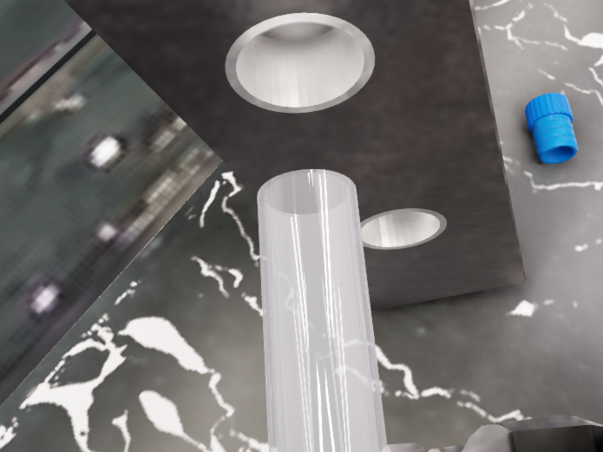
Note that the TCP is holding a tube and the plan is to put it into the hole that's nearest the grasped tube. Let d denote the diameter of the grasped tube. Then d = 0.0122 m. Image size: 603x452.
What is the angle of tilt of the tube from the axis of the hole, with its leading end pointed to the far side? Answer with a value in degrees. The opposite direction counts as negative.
0.1

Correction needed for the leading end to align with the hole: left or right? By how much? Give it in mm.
0.6 mm right

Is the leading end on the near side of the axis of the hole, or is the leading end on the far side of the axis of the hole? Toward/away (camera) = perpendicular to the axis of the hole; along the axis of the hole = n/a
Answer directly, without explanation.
Far side

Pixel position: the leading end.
(306, 194)

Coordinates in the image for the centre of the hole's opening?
(300, 68)

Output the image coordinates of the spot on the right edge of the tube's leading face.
(356, 190)

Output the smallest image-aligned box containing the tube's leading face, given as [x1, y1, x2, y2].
[257, 169, 355, 217]

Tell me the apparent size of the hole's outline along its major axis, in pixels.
128

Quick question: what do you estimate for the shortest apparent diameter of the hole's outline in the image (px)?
85

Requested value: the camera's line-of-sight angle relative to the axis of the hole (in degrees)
50.1

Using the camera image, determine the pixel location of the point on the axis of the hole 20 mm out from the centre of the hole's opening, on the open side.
(312, 207)

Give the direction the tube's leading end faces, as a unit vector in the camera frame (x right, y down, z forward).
[-0.07, -0.89, 0.45]

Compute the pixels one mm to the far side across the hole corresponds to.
5.2

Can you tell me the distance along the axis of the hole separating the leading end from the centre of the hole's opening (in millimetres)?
15.4

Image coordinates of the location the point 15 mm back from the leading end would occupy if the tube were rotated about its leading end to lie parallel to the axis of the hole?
(316, 311)

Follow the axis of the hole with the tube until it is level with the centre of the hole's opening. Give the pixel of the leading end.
(298, 94)

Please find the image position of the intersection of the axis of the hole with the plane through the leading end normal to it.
(309, 173)
